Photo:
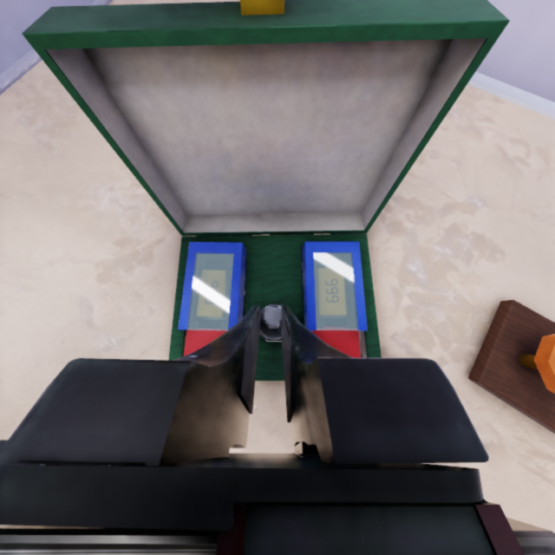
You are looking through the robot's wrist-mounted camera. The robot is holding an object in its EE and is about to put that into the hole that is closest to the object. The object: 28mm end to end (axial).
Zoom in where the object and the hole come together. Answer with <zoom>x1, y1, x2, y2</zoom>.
<zoom>220, 290, 320, 390</zoom>
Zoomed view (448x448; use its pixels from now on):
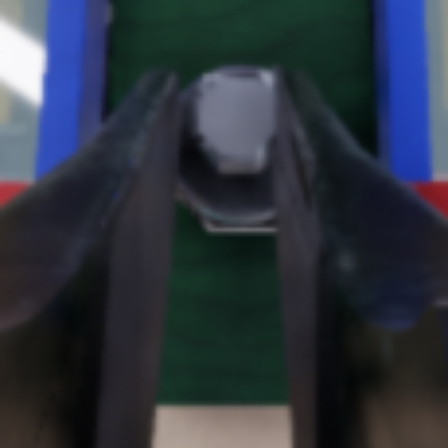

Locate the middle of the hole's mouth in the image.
(241, 151)

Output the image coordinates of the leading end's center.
(242, 151)

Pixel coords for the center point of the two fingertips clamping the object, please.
(237, 57)

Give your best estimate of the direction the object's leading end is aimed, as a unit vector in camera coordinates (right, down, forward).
[0.01, 0.41, 0.91]

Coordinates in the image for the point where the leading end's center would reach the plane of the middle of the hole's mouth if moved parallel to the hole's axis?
(243, 151)

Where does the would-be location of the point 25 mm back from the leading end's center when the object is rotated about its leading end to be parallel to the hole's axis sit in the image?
(237, 152)

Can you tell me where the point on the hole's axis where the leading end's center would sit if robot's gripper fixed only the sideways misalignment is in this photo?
(241, 151)

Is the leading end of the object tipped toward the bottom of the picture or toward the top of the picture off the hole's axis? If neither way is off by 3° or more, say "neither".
Down

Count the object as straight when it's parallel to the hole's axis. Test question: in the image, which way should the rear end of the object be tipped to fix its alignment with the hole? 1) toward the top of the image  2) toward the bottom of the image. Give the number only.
2
